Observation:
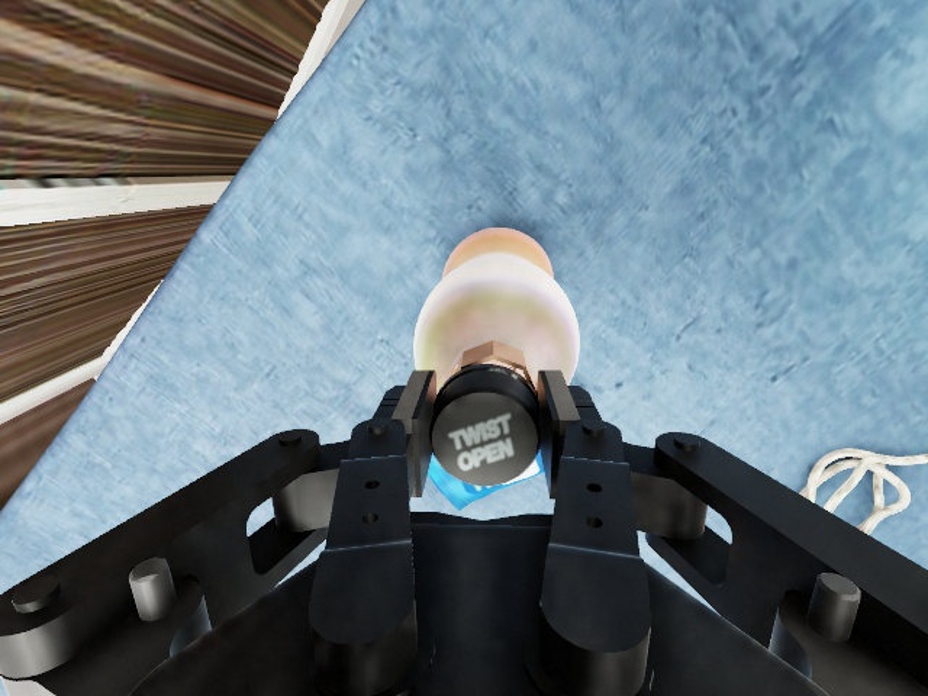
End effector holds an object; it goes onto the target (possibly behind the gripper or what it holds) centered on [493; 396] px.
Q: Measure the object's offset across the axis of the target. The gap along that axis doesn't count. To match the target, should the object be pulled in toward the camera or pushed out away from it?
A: Pulled in

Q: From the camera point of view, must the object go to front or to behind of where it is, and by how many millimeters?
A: To front, 5 mm

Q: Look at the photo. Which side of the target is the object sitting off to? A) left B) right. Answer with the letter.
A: A
